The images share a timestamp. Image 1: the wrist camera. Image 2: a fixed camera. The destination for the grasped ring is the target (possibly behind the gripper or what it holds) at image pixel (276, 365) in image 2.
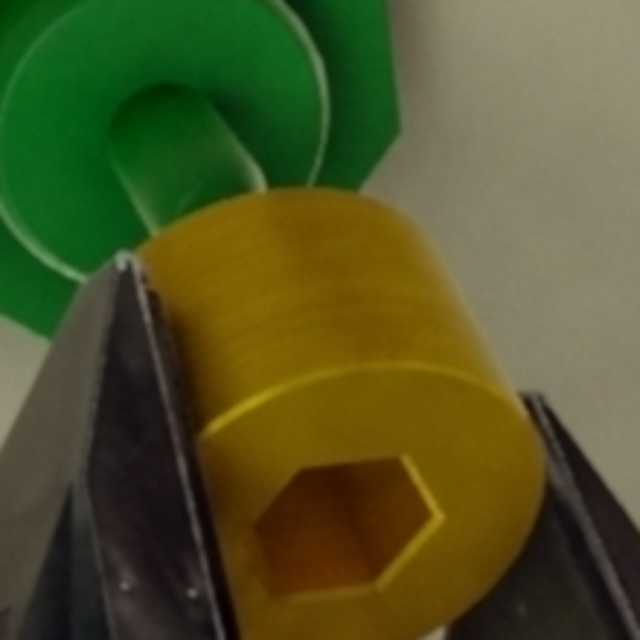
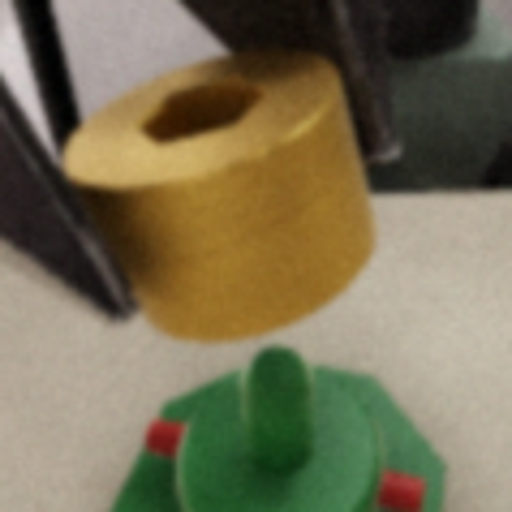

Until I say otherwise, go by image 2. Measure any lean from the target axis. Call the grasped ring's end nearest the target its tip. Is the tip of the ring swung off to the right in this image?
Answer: Yes.
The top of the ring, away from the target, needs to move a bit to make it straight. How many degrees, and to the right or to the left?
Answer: 14° to the right
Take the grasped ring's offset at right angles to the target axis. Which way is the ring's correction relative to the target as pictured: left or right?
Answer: Right
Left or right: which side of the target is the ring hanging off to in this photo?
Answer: left
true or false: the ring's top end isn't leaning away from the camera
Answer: false
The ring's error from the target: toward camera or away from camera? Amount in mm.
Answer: Away from camera, 2 mm.
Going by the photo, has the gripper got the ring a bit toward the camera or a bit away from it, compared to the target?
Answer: A bit away from the camera, 2 mm.
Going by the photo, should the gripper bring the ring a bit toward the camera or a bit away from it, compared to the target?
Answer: A bit toward the camera, 2 mm.
